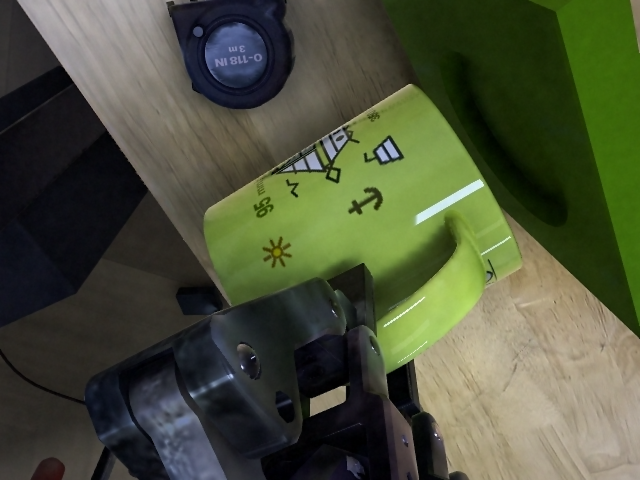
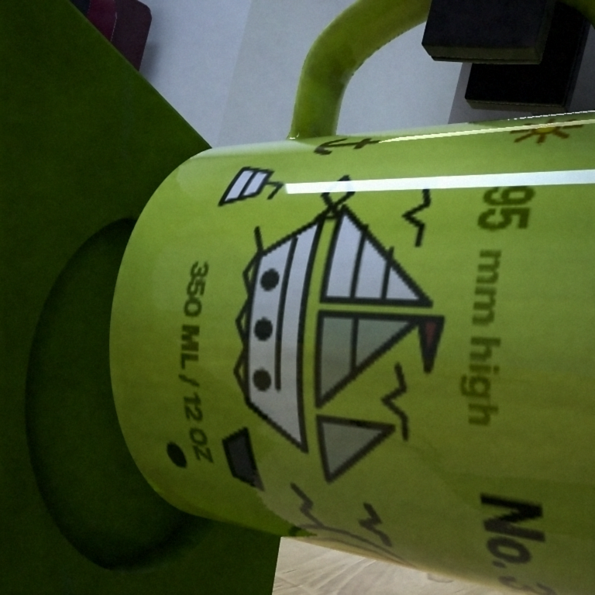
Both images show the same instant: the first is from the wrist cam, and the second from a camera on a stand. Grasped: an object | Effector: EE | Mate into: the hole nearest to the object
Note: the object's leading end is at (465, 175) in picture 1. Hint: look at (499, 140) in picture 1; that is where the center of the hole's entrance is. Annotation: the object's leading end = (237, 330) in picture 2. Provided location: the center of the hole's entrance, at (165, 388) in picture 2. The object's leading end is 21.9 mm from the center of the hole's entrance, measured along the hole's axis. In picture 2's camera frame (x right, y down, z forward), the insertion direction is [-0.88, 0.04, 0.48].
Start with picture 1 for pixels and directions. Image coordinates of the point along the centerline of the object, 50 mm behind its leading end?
(356, 239)

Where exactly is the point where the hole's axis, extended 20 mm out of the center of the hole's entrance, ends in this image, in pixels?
(458, 168)

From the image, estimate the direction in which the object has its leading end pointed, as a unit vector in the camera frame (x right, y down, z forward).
[0.85, -0.51, -0.14]

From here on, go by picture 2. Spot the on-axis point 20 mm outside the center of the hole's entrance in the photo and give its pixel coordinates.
(233, 389)

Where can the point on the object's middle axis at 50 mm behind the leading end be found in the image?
(446, 344)

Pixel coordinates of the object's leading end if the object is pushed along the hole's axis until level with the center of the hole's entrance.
(163, 332)

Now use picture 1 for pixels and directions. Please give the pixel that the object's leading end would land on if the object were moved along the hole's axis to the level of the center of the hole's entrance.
(512, 143)

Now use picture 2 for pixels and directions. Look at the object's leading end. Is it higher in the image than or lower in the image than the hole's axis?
higher

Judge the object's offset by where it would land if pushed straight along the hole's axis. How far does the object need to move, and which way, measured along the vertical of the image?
13.8 mm toward the bottom

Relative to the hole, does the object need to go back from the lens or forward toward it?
Back from the lens, 1.3 mm.

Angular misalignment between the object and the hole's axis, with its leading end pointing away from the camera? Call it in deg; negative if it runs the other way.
+1

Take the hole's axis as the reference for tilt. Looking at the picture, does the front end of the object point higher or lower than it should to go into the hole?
higher

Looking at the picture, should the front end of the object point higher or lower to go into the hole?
lower
